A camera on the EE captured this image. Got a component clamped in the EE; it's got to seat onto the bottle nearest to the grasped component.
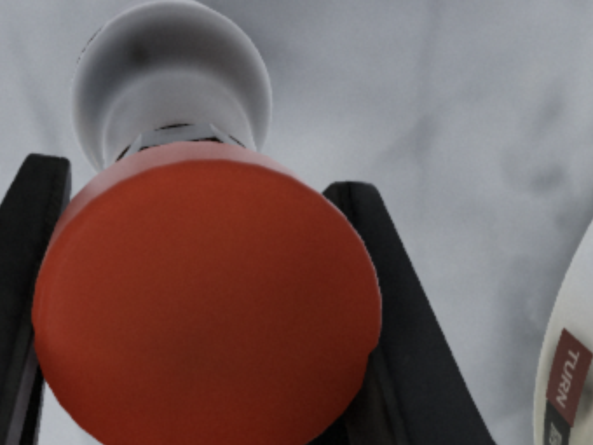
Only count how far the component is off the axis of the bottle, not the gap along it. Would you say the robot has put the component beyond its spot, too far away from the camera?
No
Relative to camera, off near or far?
Near
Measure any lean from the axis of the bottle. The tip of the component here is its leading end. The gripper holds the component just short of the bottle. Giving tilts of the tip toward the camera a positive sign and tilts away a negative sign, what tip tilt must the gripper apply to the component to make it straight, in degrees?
+3°
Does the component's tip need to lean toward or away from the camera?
It needs to lean toward the camera.
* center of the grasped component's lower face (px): x=196, y=283
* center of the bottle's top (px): x=190, y=225
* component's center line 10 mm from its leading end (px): x=208, y=317
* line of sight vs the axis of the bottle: 18°
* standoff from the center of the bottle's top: 27 mm
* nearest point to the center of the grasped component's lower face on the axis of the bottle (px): x=204, y=305
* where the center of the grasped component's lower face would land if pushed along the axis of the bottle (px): x=184, y=208
